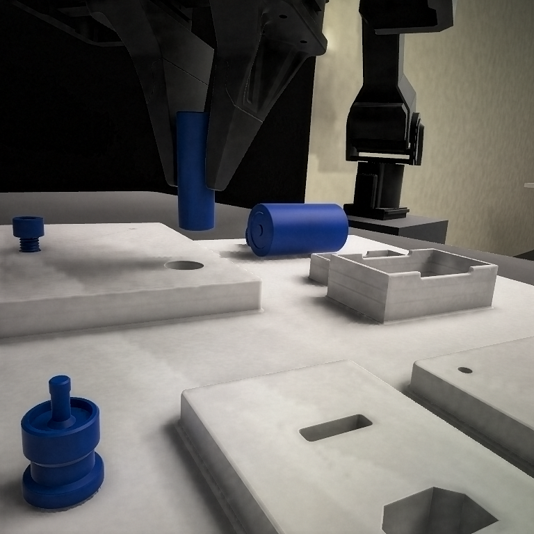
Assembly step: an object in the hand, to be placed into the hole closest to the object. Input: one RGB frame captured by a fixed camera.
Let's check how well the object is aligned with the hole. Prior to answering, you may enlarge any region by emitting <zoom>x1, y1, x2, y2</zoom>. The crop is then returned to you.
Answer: <zoom>100, 110, 320, 330</zoom>
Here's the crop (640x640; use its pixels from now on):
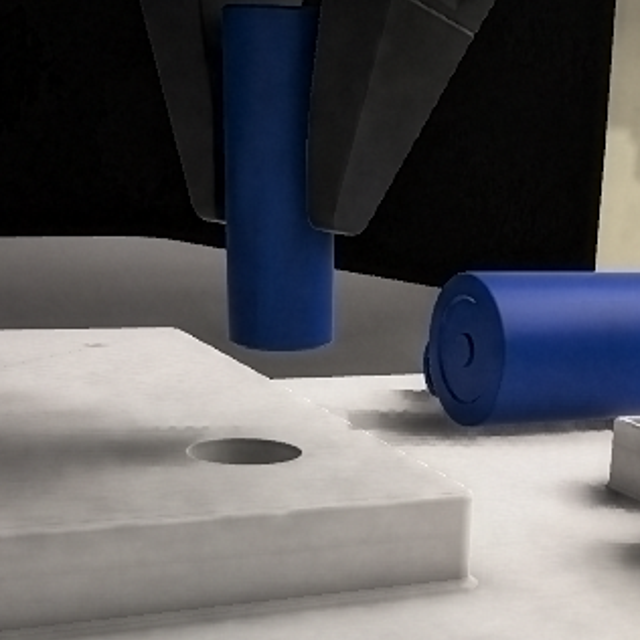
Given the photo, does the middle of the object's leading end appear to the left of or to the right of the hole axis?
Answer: Right
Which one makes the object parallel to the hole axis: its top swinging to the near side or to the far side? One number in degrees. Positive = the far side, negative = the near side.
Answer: 2.3
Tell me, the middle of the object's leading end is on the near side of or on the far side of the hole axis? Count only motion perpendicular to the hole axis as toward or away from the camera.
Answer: Far side
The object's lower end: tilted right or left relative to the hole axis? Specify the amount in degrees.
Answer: 1.8 degrees right
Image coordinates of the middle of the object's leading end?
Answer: [281, 341]
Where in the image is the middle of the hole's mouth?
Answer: [244, 450]
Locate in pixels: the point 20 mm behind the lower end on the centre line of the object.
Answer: [280, 210]
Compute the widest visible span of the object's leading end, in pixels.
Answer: 106
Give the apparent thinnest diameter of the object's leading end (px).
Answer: 21
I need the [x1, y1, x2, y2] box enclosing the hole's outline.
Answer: [187, 437, 301, 464]
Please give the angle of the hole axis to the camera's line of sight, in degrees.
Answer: 76.3
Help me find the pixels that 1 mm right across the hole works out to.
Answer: 6.8
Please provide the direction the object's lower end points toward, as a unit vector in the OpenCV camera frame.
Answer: [-0.03, 0.96, 0.28]
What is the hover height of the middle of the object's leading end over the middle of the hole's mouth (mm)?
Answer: 15.4
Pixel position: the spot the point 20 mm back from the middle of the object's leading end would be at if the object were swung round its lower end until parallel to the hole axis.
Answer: [284, 209]
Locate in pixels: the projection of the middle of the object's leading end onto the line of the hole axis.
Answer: [246, 349]
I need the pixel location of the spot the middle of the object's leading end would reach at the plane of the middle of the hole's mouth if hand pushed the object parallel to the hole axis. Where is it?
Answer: [278, 438]
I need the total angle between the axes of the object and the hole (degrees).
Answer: 3.0
